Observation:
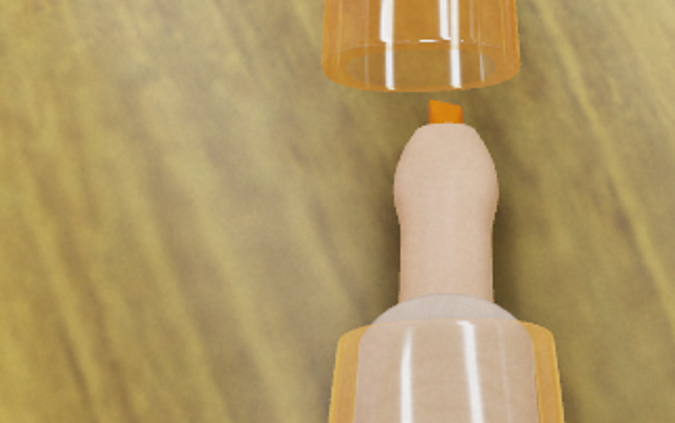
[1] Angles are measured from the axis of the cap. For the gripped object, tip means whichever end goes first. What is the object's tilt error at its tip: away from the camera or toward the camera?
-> The tip is off by 10° away from the camera.
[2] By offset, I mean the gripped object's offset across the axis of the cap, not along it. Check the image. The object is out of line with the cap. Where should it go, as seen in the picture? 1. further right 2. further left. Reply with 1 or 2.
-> 2
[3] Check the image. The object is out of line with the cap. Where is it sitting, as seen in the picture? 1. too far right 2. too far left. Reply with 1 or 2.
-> 1
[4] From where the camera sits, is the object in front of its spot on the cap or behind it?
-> behind
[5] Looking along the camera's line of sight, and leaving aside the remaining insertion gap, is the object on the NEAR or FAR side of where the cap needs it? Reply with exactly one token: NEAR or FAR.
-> FAR
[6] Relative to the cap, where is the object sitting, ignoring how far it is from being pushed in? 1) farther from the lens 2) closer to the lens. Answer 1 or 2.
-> 1
